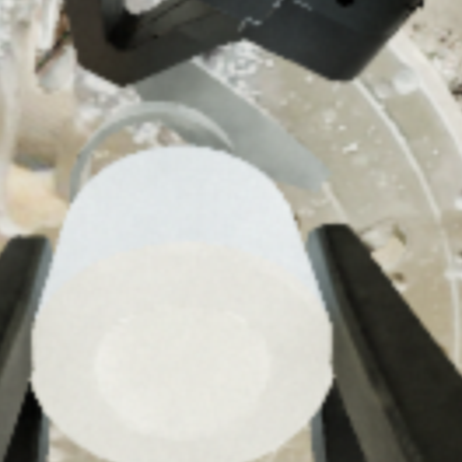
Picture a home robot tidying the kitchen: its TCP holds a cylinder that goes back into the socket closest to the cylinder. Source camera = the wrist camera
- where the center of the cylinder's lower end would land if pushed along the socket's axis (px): (181, 170)
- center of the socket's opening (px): (156, 197)
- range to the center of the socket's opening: 18.1 cm

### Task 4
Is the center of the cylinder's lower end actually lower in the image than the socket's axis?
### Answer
no

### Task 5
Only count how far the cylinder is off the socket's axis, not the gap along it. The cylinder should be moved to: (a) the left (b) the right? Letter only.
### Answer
a

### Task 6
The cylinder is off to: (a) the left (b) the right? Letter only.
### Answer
b
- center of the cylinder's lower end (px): (179, 248)

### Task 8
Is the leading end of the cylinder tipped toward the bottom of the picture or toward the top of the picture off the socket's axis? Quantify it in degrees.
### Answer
11 deg up
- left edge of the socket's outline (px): (77, 195)

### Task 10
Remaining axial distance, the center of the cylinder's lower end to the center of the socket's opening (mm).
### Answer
Can't tell exactly when looking along the axis: probably 50 to 69 mm. A look from the side would help.
